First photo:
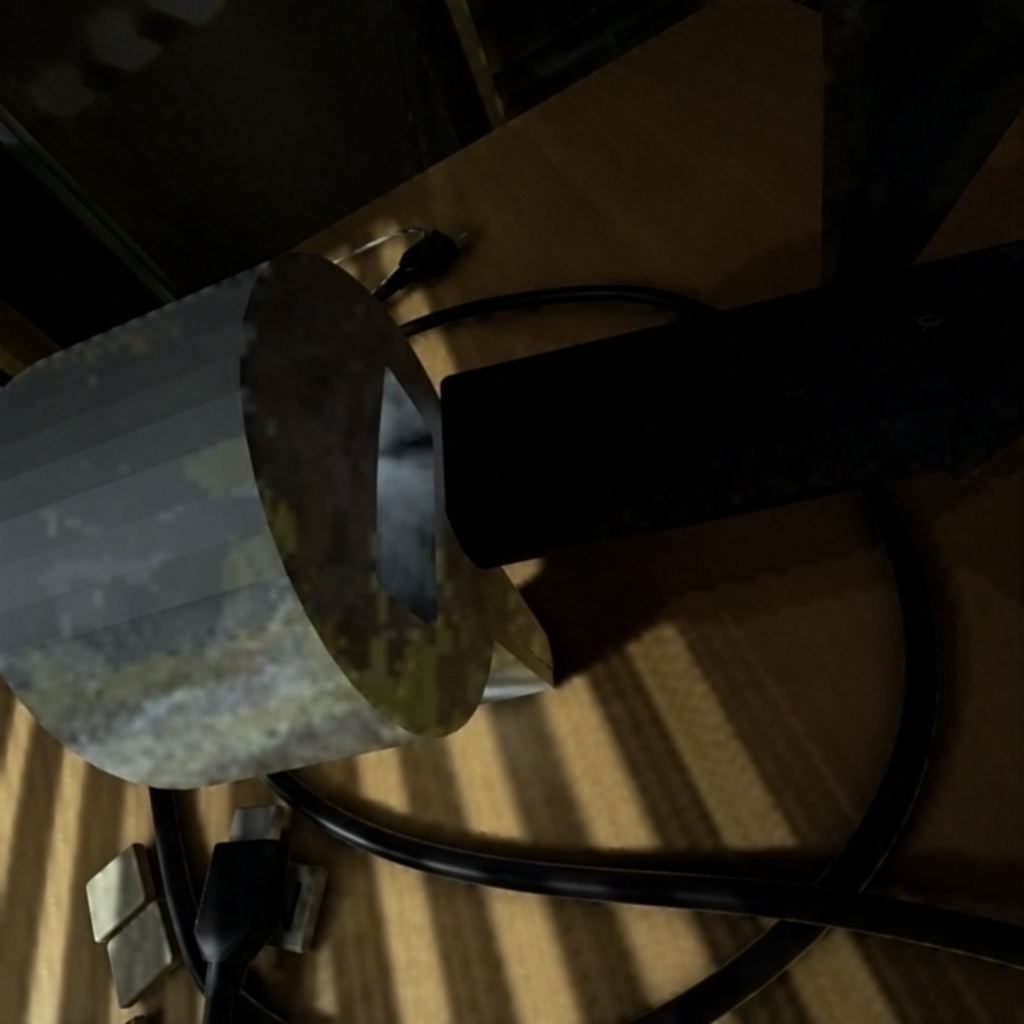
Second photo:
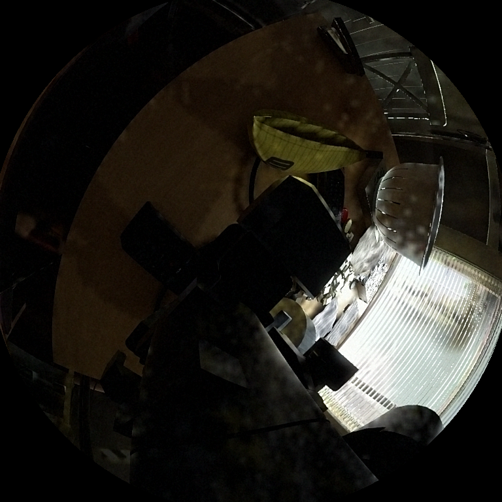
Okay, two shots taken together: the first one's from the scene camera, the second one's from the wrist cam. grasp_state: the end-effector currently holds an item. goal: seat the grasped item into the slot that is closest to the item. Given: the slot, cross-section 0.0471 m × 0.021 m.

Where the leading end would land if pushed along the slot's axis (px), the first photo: (435, 474)
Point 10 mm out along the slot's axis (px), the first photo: (460, 474)
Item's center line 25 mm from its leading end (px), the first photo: (574, 441)
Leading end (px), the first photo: (452, 469)
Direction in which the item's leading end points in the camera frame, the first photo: [-0.97, 0.22, 0.06]

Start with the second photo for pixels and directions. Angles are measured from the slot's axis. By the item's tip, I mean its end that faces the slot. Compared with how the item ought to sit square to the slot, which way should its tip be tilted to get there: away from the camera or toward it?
Away from the camera

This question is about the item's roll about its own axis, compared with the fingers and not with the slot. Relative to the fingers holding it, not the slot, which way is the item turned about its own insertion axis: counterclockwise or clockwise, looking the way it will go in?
Clockwise

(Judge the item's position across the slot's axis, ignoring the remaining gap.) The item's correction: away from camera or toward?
Toward the camera.
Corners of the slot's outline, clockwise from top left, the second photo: (254, 334), (282, 308), (292, 319), (262, 346)

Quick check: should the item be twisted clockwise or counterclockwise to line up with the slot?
counterclockwise

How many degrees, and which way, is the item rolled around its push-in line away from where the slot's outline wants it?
9° clockwise.
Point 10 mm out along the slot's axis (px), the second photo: (269, 324)
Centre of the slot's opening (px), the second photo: (272, 327)
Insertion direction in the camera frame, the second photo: [0.52, 0.64, 0.57]

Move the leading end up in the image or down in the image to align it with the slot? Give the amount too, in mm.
9.3 mm up

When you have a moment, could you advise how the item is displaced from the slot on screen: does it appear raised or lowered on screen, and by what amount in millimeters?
Lowered, 9.3 mm
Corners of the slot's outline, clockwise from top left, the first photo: (382, 360), (432, 431), (437, 636), (372, 580)
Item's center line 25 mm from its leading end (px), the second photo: (245, 318)
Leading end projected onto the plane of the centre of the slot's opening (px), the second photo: (260, 328)
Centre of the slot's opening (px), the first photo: (408, 490)
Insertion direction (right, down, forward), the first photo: [-0.94, 0.27, 0.22]
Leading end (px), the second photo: (258, 327)

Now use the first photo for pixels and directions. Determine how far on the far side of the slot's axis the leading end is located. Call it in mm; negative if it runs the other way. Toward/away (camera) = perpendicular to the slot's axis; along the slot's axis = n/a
16.9

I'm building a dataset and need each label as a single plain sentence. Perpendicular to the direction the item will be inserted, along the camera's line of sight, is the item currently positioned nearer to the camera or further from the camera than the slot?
It is positioned further from the camera.

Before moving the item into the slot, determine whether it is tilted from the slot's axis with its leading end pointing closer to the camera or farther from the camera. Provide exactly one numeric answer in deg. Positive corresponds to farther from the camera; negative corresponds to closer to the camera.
-9
